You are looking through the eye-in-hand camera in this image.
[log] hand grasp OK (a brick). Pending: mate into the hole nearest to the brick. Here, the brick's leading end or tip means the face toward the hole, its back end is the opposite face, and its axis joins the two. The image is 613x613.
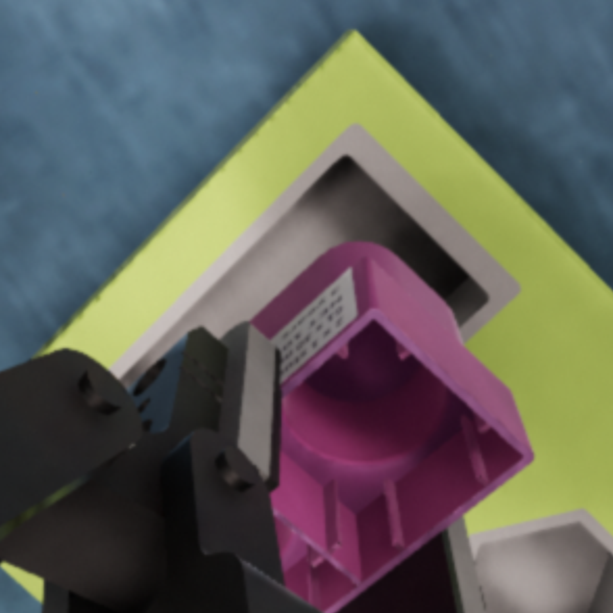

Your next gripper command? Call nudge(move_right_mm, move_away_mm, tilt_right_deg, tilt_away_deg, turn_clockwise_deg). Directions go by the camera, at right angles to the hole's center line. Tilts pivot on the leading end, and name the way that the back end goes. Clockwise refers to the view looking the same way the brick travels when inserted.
nudge(-0.5, -0.4, 0, -11, 0)

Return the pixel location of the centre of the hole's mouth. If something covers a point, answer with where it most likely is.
[284, 356]

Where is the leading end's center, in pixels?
[286, 394]

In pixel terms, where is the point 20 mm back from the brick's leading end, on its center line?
[287, 456]

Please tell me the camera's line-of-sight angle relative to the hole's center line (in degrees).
15°

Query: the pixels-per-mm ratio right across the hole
5.4

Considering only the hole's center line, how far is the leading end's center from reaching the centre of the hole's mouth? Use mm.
22.5 mm

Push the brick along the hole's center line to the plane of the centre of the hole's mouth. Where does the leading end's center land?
[287, 358]
